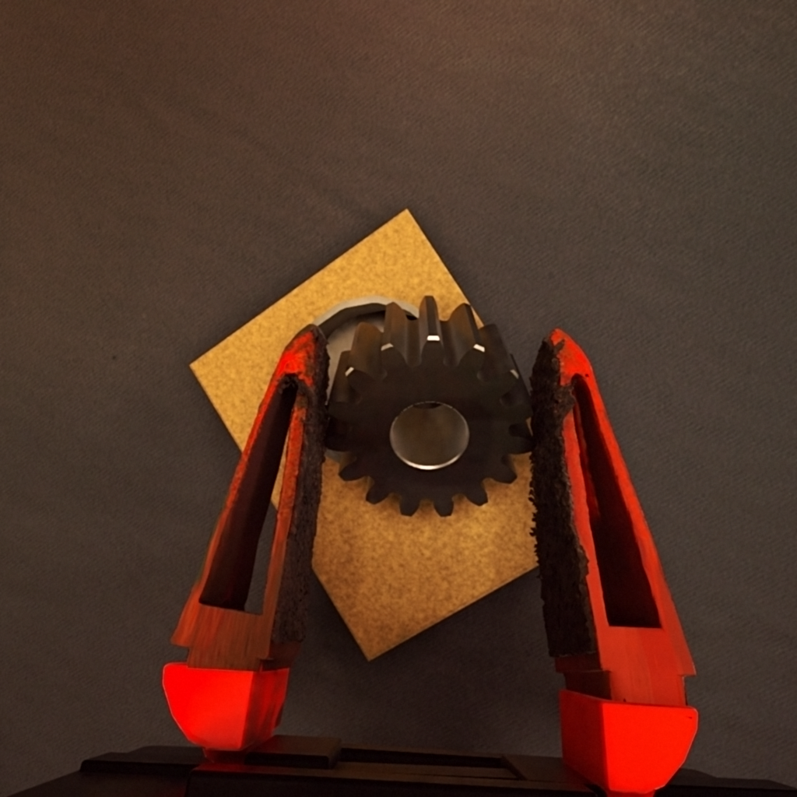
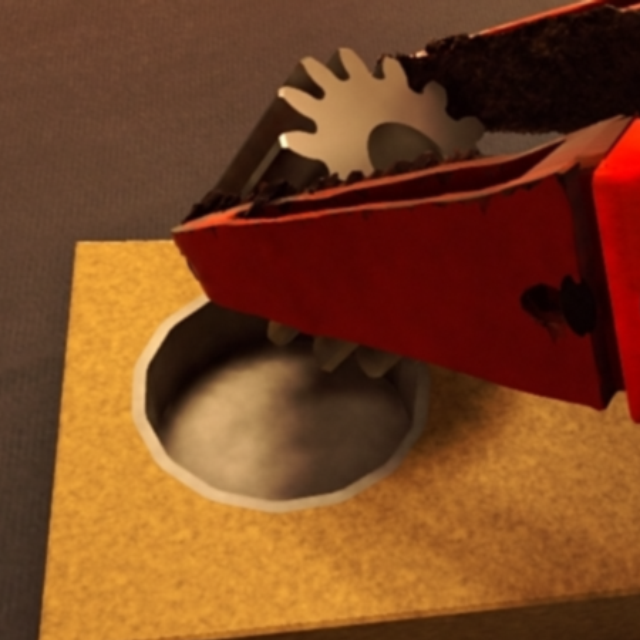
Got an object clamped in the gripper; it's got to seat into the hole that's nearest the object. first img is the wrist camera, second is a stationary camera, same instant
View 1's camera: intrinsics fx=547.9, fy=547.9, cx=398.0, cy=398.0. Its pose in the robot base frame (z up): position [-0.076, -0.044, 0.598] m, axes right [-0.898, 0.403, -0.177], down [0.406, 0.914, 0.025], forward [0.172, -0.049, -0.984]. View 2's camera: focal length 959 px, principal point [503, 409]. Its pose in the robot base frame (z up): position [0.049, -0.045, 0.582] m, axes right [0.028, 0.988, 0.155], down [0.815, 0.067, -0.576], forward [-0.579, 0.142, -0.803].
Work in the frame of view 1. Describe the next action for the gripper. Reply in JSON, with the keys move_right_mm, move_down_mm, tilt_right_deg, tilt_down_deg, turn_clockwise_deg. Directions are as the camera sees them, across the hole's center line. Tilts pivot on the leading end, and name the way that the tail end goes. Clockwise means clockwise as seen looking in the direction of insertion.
{"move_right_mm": -16.5, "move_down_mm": 0.8, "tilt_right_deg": -8, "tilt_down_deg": -27, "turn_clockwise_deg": 0}
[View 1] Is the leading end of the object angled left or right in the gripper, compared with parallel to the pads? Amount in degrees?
0°
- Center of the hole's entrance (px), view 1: [371, 384]
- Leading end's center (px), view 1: [425, 380]
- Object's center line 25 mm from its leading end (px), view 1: [429, 436]
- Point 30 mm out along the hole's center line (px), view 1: [339, 383]
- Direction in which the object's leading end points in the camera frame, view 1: [0.02, -0.47, 0.88]
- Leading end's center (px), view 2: [331, 261]
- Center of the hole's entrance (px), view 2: [285, 384]
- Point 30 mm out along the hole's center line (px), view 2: [279, 253]
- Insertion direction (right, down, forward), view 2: [-0.15, 0.58, 0.80]
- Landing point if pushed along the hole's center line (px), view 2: [330, 315]
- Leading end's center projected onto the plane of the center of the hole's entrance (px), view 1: [432, 381]
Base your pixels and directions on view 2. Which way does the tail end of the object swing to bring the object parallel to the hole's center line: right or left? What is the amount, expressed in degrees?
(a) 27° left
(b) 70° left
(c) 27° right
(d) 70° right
a
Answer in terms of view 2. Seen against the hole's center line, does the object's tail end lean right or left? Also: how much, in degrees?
Right, 27°
